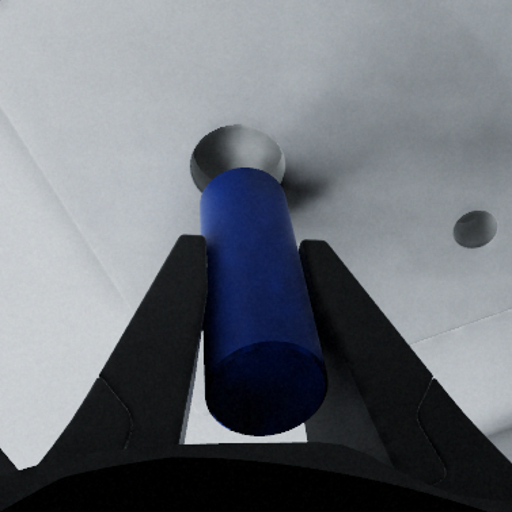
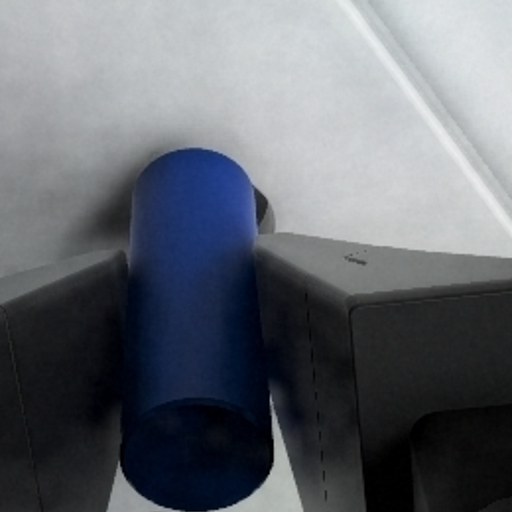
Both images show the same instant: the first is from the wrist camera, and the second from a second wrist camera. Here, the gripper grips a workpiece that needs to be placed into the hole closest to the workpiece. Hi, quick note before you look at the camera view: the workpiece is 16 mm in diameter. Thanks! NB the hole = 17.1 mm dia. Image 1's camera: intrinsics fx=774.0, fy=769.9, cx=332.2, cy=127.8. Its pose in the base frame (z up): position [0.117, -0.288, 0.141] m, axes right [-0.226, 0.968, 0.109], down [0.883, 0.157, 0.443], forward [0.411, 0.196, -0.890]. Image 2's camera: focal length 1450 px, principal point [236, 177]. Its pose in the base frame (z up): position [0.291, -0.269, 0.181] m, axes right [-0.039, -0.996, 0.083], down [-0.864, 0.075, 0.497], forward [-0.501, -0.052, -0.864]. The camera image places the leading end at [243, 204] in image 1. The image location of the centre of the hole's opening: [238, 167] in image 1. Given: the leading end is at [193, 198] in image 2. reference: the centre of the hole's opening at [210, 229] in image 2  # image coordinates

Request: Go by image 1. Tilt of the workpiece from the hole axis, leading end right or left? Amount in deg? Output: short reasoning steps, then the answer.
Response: Leading end at [243, 204]
30 mm back along its center line: [255, 302]
If it were straight, that would be at [244, 308]
The difference has a component of 11.6 px right
At about 6.64 px/mm, that's 11.6 / 6.64 = 1.7 mm
Its tail end leans asin(1.7 / 30) = 3° that way, so its leading end points left
Answer: left, 3°

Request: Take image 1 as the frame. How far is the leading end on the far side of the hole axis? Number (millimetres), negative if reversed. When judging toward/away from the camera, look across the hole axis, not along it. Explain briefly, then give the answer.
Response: Image 1: leading end at [243, 204], hole at [238, 167]
Image 2: leading end at [193, 198], hole at [210, 229]
Let g be the gap along the axis, d the offset away from image 1's camera, and s the offset to the right in image 1
s ≈ 0.9 mm
In image 1 it looks 6.9 mm out along the axis: 0.49 g + 0.87 d - 0.01 s = 6.9
In image 2 it looks -4.3 mm out along the axis: 0.53 g - 0.84 d + 0.1 s = -4.3
Solving: g = 2.3 mm, d = 6.7 mm
Answer: +6.7

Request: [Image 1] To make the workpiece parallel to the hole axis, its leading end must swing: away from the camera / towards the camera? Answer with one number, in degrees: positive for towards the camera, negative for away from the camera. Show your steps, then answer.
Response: Leading end at [243, 204]
30 mm back along its center line: [255, 302]
If it were straight, that would be at [244, 308]
The difference has a component of 5.1 px towards the camera
At about 5.22 px/mm, that's 5.1 / 5.22 = 1.0 mm
Its tail end leans asin(1.0 / 30) = 2° that way, so its leading end points away from the camera
Answer: +2
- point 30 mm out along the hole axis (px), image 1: [238, 263]
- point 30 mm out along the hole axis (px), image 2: [227, 364]
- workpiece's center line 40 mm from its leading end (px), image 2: [196, 401]
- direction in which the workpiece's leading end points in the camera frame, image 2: [-0.03, -0.54, 0.84]
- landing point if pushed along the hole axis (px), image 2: [192, 189]
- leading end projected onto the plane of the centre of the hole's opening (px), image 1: [243, 197]
